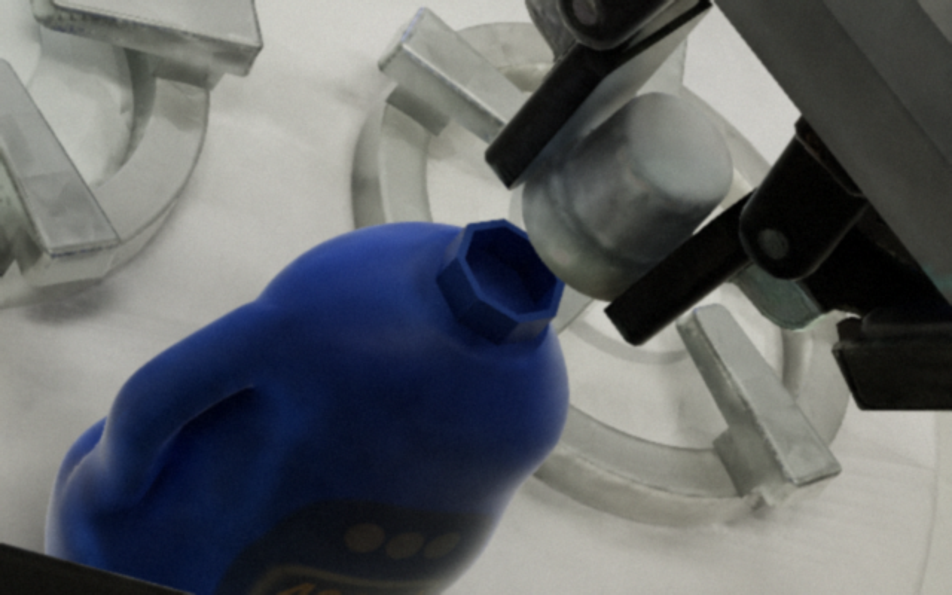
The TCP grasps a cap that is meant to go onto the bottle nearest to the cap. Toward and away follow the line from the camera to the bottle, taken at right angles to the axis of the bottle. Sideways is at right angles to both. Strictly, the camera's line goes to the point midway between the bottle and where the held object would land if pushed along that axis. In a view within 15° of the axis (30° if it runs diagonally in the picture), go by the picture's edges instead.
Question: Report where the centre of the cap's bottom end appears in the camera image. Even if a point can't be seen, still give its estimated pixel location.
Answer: [592, 230]
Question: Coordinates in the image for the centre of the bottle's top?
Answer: [512, 269]
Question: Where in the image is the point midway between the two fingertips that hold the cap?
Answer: [600, 221]
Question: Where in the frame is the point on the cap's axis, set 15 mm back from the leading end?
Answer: [646, 178]
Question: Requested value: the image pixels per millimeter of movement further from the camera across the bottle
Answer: 4.3
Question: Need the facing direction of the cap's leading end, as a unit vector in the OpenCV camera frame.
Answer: [-0.47, 0.46, 0.75]
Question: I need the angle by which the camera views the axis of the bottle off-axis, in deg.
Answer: 49°
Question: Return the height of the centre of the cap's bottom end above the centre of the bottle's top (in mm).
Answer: 21 mm
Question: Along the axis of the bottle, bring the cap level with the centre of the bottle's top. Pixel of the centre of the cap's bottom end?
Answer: [516, 308]
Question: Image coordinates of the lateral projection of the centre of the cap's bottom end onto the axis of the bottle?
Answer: [587, 190]
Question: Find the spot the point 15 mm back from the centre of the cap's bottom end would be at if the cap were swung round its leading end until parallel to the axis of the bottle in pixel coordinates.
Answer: [649, 171]
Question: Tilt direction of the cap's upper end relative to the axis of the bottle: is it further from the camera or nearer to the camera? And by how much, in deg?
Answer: Nearer, 6°
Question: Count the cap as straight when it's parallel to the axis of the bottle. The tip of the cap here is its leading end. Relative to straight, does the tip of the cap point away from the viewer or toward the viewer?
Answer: away
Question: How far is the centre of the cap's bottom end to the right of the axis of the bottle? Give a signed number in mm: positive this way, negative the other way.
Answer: 5
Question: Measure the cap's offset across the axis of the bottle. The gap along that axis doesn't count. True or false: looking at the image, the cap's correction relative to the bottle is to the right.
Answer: False
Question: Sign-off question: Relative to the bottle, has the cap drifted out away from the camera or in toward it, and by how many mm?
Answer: In toward the camera, 6 mm
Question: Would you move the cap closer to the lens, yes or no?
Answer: No
